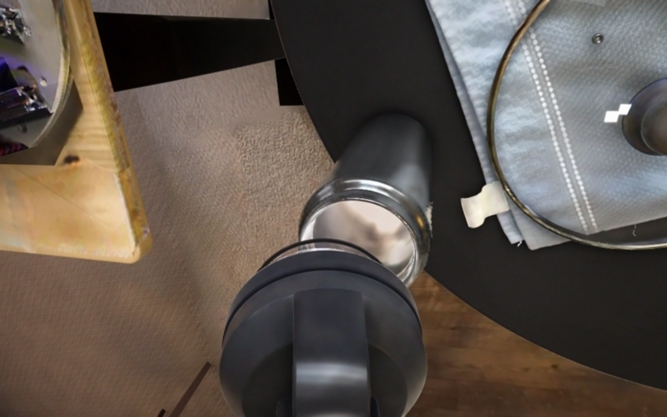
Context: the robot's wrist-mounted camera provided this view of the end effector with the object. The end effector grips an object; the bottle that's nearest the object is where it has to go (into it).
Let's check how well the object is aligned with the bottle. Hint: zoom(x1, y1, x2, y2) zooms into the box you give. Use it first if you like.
zoom(110, 37, 490, 417)
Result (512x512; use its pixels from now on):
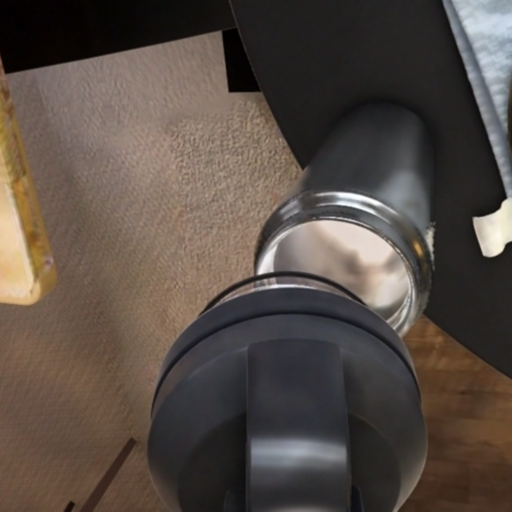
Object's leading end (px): x=285, y=357
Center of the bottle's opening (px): x=333, y=293
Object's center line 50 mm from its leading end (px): x=289, y=472
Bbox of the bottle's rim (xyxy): [257, 221, 413, 359]
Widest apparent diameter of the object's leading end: 197 px
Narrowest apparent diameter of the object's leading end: 164 px
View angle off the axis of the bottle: 32°
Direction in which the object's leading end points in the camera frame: [-0.05, -0.38, 0.92]
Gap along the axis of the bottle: 59 mm
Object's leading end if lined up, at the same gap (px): x=304, y=379
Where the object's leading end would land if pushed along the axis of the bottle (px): x=318, y=275
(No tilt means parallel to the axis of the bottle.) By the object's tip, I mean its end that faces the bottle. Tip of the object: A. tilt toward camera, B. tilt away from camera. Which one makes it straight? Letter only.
A
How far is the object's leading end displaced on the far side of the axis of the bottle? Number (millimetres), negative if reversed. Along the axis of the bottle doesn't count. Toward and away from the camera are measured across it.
-6
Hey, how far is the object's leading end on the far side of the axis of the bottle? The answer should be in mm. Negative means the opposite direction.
-6
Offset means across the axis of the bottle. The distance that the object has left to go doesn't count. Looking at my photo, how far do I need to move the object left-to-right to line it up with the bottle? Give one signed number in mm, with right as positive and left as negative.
+9 mm
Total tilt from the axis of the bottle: 16°
